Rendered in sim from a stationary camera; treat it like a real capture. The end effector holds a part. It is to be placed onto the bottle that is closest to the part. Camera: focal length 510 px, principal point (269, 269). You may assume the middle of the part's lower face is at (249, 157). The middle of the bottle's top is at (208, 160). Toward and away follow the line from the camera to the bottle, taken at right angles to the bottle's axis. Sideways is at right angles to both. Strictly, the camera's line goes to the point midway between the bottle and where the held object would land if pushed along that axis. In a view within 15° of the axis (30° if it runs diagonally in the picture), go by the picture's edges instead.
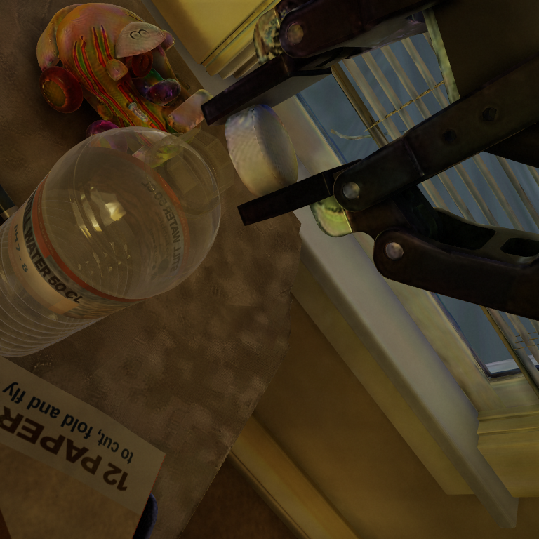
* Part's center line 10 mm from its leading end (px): (276, 145)
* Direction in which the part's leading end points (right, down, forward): [-0.86, 0.27, 0.42]
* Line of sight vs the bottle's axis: 49°
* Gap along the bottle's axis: 12.0 mm
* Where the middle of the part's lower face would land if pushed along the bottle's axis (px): (226, 173)
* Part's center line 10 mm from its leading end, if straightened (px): (271, 142)
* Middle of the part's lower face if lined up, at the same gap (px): (231, 143)
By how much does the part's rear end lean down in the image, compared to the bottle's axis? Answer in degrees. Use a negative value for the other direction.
+10
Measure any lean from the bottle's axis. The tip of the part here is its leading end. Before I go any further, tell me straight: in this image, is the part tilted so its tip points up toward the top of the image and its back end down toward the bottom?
Yes
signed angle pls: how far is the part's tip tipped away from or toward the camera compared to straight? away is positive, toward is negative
-14°
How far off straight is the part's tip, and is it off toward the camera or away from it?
14°, toward the camera
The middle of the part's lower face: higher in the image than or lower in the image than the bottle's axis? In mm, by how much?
Lower, 6.7 mm
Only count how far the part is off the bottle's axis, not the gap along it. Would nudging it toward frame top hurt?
No
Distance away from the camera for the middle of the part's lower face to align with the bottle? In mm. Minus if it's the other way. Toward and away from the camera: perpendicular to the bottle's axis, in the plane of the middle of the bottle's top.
-4.2
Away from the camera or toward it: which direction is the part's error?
Away from the camera.
